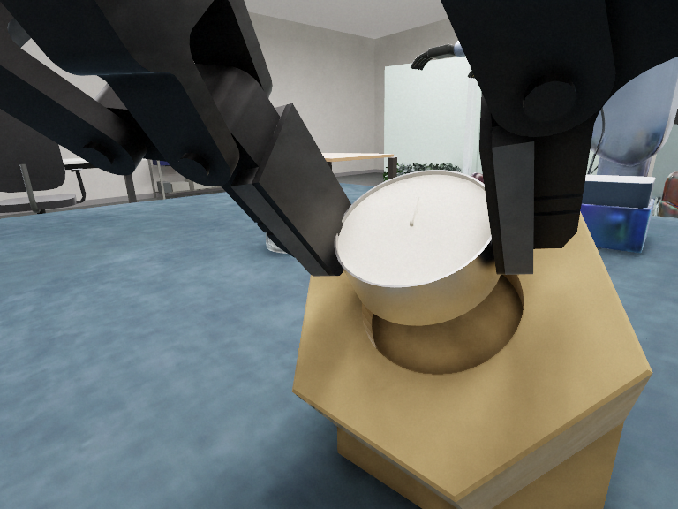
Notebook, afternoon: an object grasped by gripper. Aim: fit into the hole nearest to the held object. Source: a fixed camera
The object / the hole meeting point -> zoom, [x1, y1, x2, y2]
[230, 110, 560, 440]
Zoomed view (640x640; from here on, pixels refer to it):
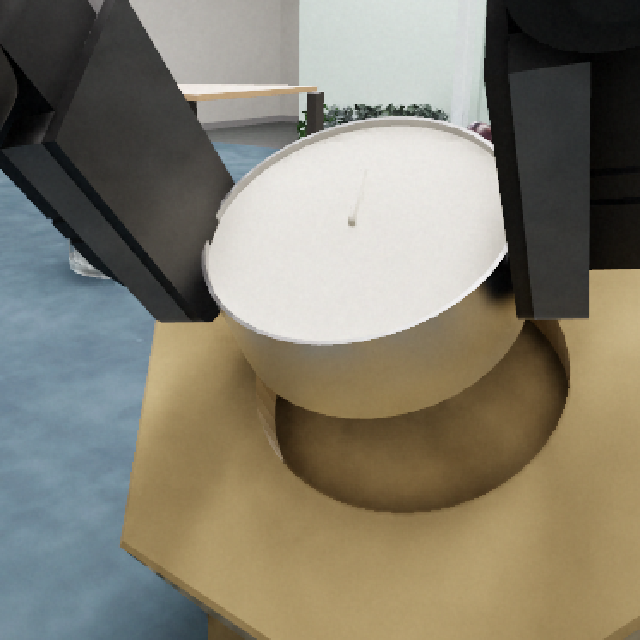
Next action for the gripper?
Swing the object's tail end 3.6° toward the camera, pivoting on its leading end. Move the object 7 mm toward the camera. Then guide it straight in.
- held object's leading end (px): [375, 297]
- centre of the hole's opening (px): [400, 364]
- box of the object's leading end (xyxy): [240, 199, 530, 420]
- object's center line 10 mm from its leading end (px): [358, 245]
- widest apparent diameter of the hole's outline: 316 px
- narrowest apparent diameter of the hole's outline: 263 px
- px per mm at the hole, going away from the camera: 6.4
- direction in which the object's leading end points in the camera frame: [0.36, 0.66, 0.67]
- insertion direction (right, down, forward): [0.37, 0.61, 0.71]
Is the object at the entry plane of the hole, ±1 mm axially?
no
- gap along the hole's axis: 6 mm
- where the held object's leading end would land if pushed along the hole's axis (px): [384, 324]
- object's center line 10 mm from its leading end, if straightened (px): [358, 249]
